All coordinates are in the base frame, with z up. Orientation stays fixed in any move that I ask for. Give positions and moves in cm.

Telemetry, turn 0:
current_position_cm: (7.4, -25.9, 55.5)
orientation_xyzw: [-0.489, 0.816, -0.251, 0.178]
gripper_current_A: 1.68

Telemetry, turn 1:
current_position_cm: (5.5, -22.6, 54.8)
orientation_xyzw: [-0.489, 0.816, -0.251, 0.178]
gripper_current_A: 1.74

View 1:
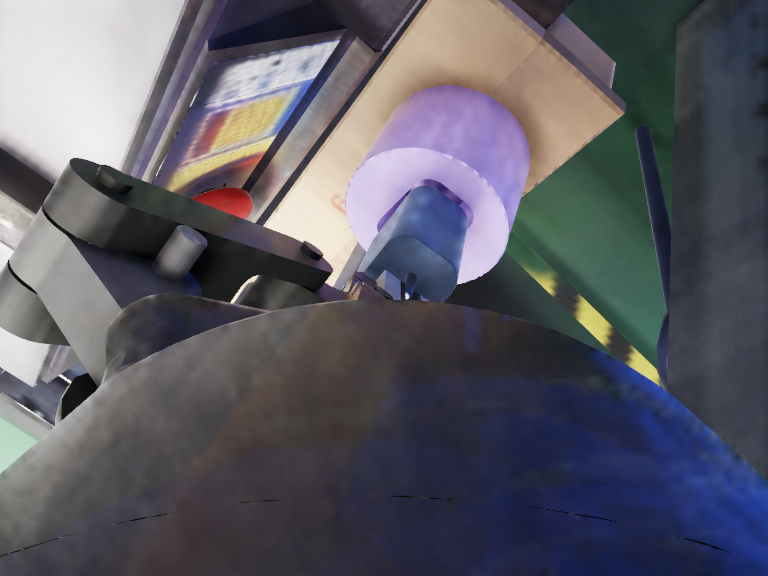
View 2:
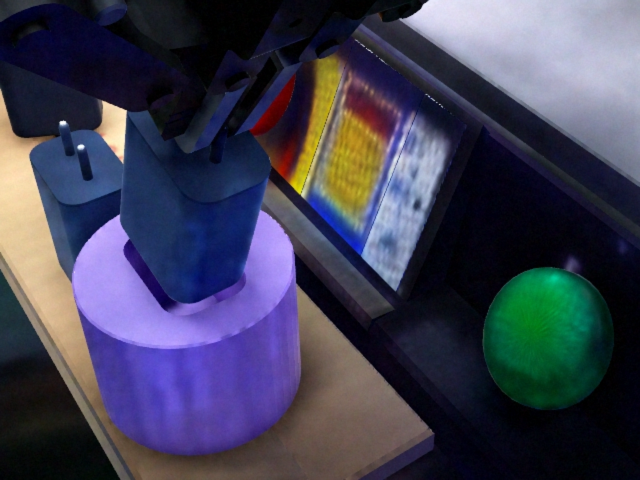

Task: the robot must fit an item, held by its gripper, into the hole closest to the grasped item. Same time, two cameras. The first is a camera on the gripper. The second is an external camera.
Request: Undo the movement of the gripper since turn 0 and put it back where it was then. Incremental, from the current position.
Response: (1.9, -3.3, 0.7)
